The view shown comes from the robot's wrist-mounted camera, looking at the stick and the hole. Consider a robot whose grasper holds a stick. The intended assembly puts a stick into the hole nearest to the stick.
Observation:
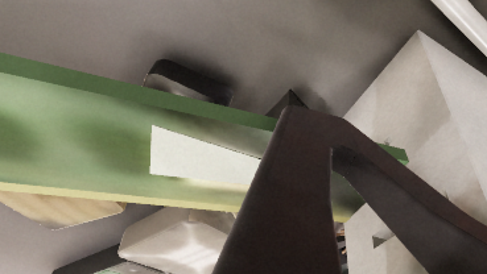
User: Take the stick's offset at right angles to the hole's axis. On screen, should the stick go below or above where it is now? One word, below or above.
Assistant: below
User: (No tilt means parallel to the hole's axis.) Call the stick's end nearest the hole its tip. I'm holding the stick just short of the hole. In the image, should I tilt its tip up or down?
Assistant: Down
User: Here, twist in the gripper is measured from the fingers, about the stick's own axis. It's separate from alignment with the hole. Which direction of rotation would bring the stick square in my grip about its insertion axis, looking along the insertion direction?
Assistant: Counterclockwise
